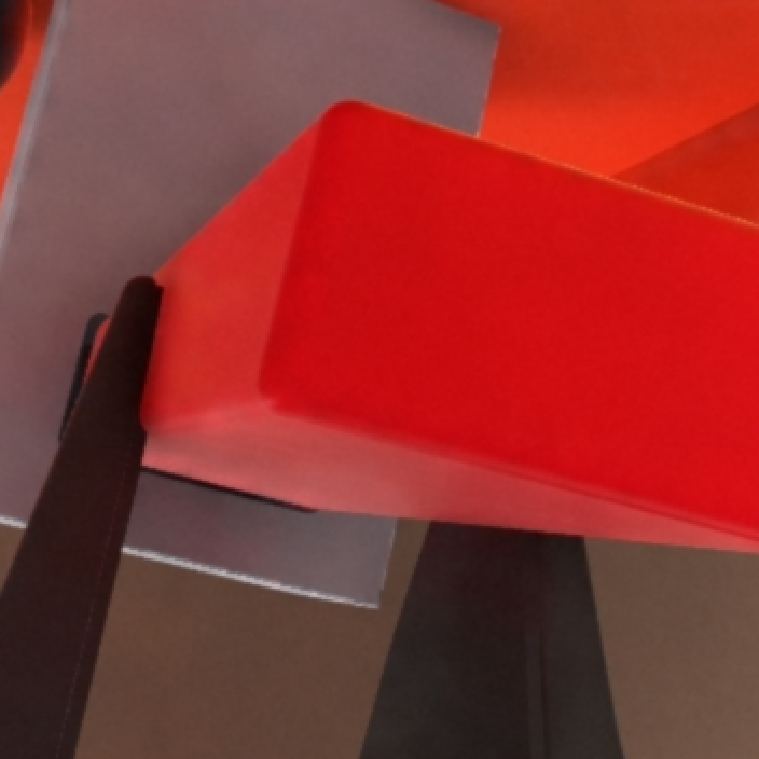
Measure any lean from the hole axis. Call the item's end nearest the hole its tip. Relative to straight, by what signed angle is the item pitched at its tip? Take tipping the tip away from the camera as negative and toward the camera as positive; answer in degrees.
-4°

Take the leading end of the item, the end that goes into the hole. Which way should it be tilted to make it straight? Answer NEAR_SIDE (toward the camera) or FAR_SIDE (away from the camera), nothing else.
NEAR_SIDE

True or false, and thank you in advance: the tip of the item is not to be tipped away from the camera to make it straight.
True

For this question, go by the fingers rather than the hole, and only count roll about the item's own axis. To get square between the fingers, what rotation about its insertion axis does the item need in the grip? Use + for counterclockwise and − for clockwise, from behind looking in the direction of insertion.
2°
